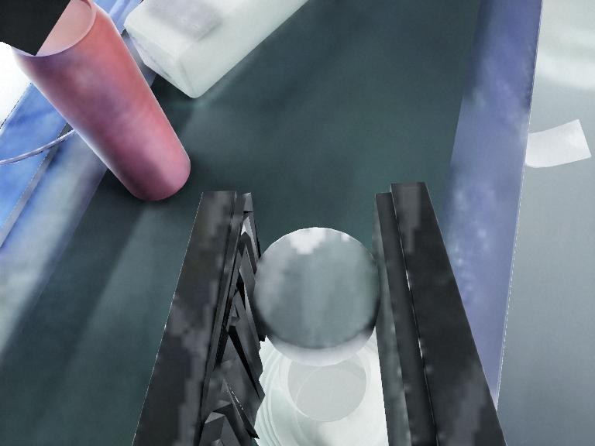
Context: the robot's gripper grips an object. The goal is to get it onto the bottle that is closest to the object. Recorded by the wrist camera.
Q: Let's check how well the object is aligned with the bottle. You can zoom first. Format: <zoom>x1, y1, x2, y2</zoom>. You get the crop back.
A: <zoom>140, 116, 470, 446</zoom>
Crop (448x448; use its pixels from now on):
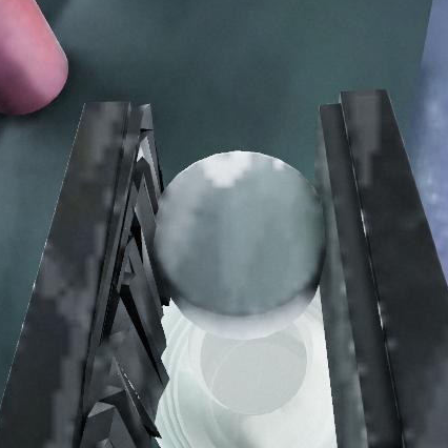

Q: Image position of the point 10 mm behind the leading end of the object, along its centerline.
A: (239, 236)

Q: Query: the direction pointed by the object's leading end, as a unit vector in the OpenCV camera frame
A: [0.08, 0.51, 0.86]

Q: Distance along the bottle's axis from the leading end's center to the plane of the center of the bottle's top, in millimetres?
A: Can't tell exactly when looking along the axis: about 8 to 21 mm. A side view would settle it.

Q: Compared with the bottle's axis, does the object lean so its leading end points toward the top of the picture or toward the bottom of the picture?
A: Down

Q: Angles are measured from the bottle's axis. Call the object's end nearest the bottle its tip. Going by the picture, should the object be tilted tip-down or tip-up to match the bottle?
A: tip-up

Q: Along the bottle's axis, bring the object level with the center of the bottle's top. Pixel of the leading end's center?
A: (245, 282)

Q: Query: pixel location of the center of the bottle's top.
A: (250, 345)

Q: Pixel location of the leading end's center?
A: (241, 260)

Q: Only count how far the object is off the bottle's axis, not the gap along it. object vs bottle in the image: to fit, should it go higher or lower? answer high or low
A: low

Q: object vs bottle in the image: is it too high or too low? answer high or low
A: high

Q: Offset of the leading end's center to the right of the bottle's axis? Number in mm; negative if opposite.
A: -0.5

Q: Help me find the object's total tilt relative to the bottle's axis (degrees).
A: 7°
